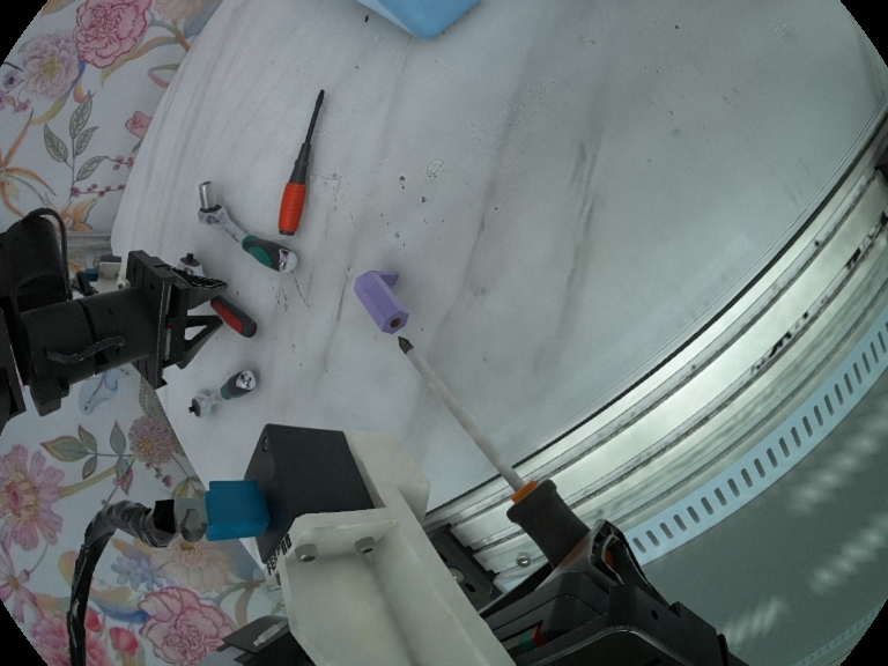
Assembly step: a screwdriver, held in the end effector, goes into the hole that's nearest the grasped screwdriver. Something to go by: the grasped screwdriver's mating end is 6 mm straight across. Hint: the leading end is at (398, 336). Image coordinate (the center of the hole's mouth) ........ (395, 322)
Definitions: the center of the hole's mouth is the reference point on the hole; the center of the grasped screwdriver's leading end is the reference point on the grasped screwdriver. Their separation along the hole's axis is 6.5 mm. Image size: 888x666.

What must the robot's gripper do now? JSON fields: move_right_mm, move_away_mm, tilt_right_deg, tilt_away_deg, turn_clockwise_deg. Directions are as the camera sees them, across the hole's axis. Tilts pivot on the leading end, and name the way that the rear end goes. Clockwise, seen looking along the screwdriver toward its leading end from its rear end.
{"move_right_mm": 3.1, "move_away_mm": -3.3, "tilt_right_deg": -2, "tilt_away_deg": -1, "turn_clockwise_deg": 0}

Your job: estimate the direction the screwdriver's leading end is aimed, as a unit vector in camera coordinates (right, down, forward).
[-0.59, -0.67, 0.45]

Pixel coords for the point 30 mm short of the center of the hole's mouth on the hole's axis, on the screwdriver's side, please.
(425, 362)

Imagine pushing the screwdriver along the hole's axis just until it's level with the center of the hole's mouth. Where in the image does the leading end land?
(393, 328)

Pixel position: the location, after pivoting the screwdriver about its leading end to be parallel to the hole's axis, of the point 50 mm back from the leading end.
(451, 408)

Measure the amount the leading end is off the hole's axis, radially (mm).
4 mm
